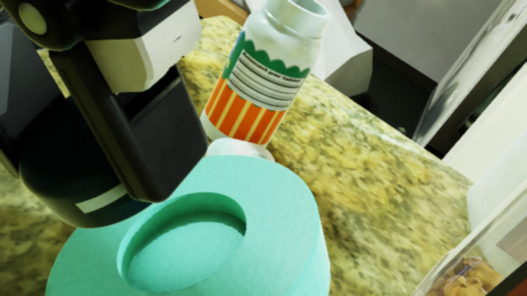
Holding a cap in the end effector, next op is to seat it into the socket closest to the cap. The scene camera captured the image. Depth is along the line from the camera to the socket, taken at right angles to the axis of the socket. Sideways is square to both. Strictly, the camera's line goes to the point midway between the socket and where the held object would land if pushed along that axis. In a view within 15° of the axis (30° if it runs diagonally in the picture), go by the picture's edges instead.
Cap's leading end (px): [123, 162]
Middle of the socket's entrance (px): [181, 236]
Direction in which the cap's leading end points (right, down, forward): [0.32, 0.66, 0.68]
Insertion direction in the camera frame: [0.23, 0.81, 0.54]
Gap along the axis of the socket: 35.1 mm
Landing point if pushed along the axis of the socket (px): [170, 254]

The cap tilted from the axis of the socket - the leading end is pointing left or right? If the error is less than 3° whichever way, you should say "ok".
Right

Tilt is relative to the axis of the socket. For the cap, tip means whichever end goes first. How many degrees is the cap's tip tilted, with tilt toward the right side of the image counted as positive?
10.4°

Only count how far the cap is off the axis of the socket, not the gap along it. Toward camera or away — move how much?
4.9 mm away from the camera.

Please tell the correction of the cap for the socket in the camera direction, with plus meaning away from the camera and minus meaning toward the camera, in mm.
+4.9 mm

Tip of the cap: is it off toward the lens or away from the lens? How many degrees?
Away from the lens, 7.5°

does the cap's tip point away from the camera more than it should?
yes
